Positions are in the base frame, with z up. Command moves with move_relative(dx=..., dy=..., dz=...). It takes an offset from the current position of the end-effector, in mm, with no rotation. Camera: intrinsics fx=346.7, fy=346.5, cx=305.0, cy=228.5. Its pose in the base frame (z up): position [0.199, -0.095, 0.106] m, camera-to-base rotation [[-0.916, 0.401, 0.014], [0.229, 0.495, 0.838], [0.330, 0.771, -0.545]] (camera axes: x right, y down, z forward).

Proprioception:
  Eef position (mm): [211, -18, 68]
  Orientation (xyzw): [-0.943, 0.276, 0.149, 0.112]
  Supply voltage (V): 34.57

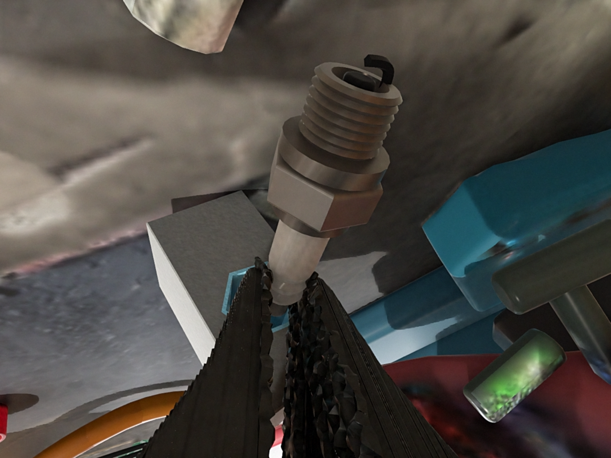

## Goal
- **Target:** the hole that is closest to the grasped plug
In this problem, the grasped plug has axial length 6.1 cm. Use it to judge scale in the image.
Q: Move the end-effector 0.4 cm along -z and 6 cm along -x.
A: move_relative(dx=-60, dy=0, dz=-4)
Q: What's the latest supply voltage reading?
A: 34.57 V
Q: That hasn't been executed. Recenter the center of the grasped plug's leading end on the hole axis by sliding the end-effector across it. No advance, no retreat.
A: move_relative(dx=-3, dy=2, dz=-15)
